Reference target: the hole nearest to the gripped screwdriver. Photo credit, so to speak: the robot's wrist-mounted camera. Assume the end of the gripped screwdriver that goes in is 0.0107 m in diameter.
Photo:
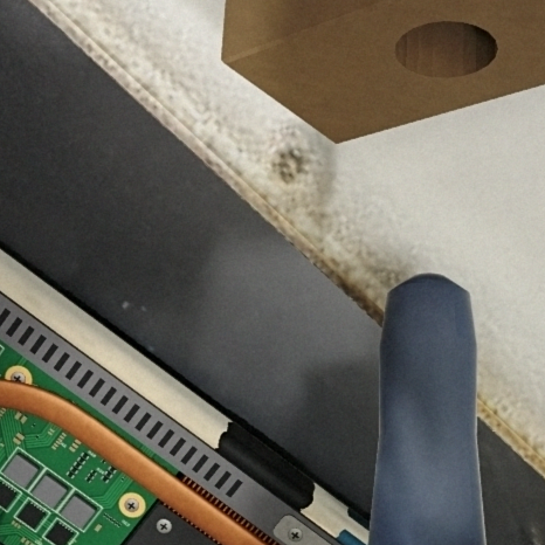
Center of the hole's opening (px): (445, 50)
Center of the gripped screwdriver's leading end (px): (428, 279)
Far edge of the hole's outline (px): (445, 77)
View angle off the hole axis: 57.9°
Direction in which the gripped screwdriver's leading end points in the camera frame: [0.03, -0.96, 0.28]
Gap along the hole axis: 26.6 mm
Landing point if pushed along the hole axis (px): (431, 69)
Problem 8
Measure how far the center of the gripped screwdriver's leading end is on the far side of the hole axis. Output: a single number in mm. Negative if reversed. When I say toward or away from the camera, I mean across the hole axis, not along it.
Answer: 3.9
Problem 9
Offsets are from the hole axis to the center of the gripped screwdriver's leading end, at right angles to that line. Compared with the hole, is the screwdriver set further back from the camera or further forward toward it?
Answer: Further back
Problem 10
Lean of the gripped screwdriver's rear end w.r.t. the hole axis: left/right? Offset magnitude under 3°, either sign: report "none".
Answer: none
